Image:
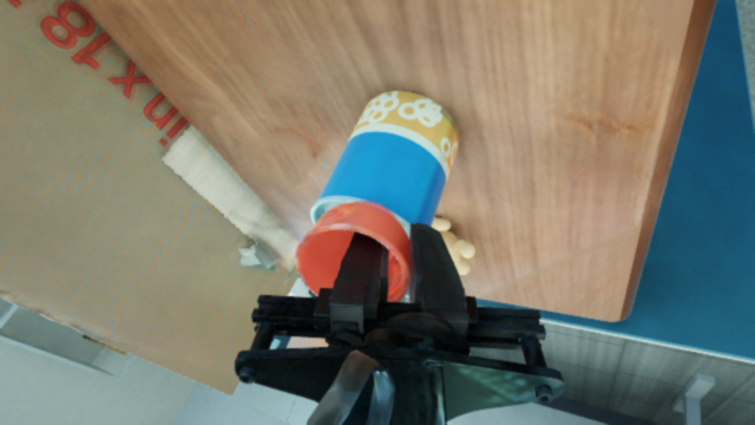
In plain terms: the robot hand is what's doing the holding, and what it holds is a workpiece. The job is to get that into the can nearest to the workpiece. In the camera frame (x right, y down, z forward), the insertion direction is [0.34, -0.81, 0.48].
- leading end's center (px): [369, 225]
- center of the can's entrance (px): [365, 236]
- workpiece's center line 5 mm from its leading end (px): [366, 231]
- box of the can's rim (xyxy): [313, 202, 419, 265]
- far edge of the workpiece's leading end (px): [360, 246]
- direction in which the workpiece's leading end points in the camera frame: [0.22, -0.57, 0.79]
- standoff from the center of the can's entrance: 8 mm
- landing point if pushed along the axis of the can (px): [375, 211]
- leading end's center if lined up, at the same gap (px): [360, 249]
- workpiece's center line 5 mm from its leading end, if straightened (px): [365, 234]

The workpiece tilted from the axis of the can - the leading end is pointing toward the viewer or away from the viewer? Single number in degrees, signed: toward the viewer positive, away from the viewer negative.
-23

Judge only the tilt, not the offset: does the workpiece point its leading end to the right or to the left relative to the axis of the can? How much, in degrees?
left, 1°

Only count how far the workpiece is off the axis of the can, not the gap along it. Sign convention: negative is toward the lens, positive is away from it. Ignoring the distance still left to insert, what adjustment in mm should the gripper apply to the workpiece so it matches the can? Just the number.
29

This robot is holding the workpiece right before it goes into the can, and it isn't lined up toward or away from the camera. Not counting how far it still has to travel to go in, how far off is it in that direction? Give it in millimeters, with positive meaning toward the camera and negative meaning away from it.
+29 mm
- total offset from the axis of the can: 29 mm
